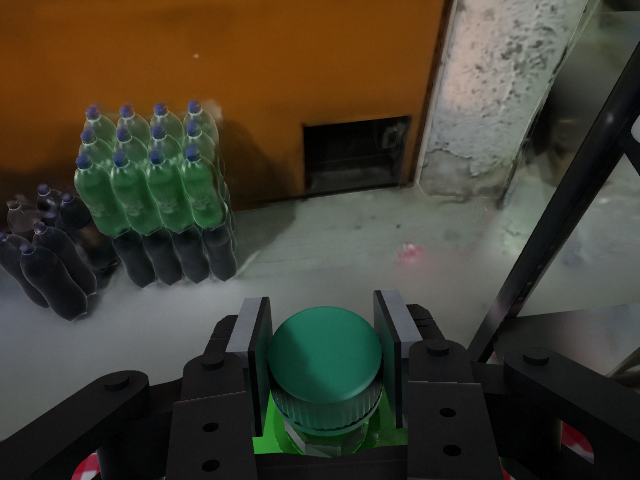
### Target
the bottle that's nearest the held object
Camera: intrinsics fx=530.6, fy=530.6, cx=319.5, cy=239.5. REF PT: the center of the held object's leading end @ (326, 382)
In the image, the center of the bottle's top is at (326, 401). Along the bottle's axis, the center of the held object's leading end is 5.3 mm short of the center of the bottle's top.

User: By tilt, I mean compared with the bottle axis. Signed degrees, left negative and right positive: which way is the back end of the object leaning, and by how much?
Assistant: -2°
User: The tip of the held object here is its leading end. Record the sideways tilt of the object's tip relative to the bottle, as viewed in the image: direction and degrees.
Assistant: Right, 2°
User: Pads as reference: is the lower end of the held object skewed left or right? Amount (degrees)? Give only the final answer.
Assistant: 0°
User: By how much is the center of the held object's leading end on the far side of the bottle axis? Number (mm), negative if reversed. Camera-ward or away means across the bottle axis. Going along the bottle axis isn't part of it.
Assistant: 3.7
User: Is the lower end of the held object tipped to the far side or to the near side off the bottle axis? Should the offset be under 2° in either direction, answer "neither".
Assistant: near side
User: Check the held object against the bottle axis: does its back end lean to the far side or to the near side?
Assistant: far side
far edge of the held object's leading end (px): (327, 336)
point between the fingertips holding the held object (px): (323, 333)
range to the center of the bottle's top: 15.8 cm
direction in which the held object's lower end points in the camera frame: [0.04, 0.71, 0.70]
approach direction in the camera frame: [0.01, 0.59, 0.81]
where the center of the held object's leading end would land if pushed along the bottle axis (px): (326, 389)
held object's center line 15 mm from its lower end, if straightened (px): (326, 360)
